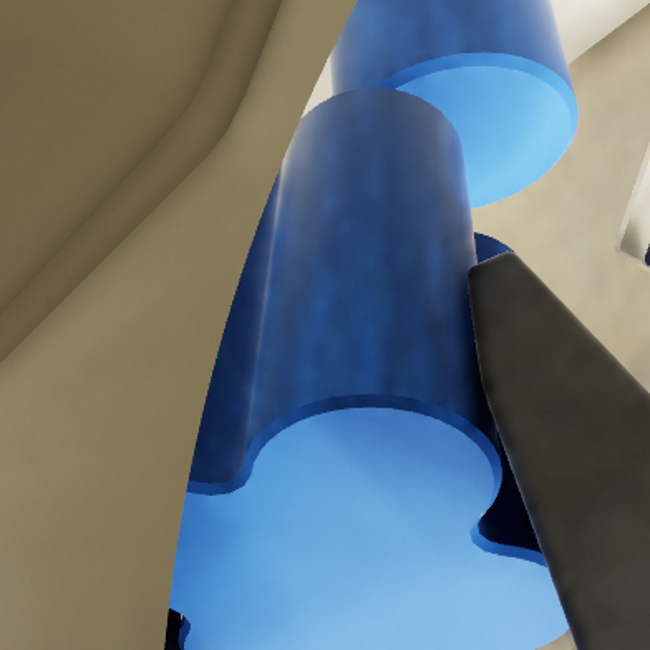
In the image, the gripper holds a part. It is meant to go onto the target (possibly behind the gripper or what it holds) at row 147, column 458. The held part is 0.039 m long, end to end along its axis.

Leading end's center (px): (335, 262)
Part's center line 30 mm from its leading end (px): (324, 484)
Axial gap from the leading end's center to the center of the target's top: 16.7 mm
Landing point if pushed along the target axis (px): (325, 142)
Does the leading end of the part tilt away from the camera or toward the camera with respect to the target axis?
Away
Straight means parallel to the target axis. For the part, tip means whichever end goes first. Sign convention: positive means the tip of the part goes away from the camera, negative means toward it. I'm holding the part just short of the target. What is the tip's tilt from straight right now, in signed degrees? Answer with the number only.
19
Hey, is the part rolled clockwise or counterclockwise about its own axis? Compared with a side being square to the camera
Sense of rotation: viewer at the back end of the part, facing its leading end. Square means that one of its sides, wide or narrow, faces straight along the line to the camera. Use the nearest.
Counterclockwise
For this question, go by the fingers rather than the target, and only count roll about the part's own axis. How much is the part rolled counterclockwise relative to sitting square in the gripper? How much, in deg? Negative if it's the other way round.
-1
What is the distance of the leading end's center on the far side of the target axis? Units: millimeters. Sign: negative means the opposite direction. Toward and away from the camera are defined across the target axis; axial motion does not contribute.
-4.6
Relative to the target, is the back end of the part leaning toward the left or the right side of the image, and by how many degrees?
Toward the left side, 3 degrees
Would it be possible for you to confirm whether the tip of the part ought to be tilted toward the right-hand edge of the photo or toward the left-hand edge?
It ought to be tilted toward the left-hand edge.
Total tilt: 19 degrees
